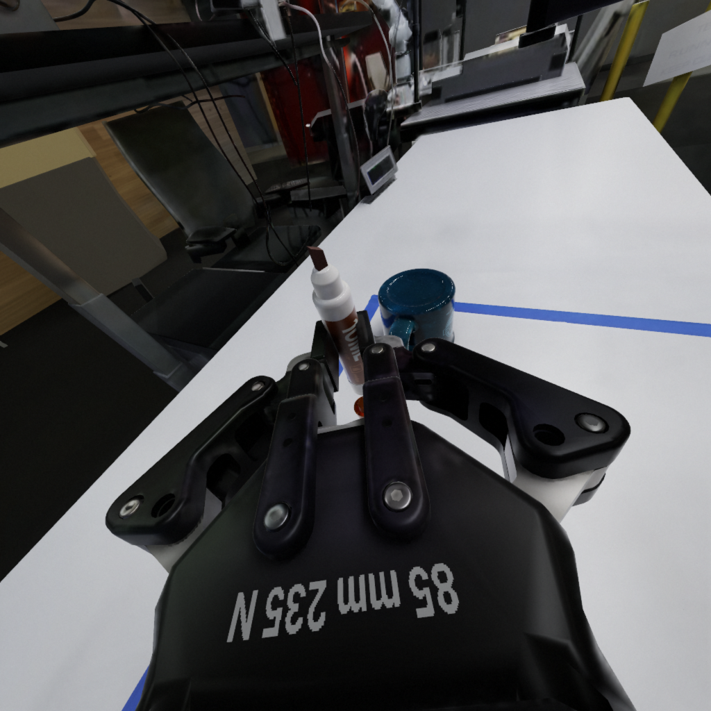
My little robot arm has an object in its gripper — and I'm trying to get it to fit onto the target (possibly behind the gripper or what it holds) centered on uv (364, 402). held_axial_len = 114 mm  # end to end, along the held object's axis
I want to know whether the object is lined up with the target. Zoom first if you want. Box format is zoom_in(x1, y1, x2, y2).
zoom_in(330, 330, 430, 430)
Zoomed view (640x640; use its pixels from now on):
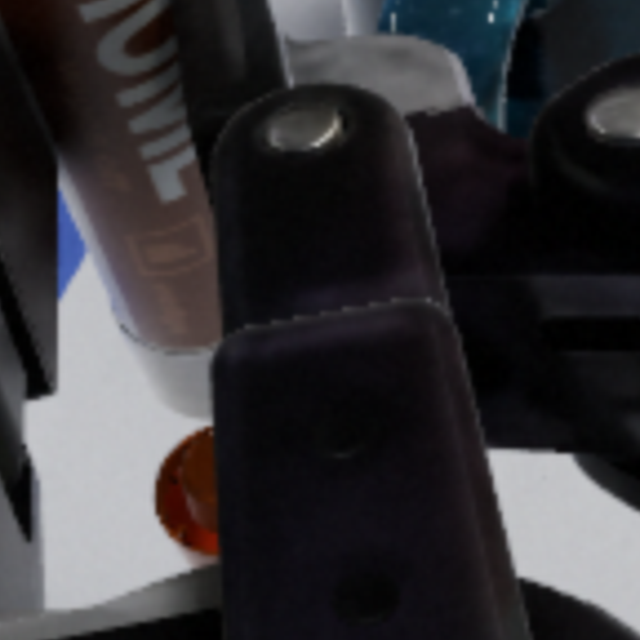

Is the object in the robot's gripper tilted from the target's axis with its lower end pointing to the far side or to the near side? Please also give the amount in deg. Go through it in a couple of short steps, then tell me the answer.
If it were straight, the object would be seen about 37° from end-on
It's seen about 28° from end-on
Its top leans 37 - 28 = 9° to the near side, so its lower end points to the far side
Answer: Far side, 9 deg

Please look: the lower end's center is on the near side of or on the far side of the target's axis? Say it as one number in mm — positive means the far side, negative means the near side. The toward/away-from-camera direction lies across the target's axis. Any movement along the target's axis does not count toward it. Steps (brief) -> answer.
Lower end at x=216, y=349, target at x=219, y=462
Gap along the axis ≈ 18.7 mm
Pushed straight on, it lands at x=246, y=436
Its miss has a component of 14.7 px to the far side
Scale that way ≈ 6.98 px/mm
Offset = 14.7 / 6.98 = 2.1 mm
Answer: 2.1

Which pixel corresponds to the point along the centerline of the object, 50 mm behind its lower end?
x=126, y=97

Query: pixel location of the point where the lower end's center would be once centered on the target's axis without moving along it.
x=186, y=376
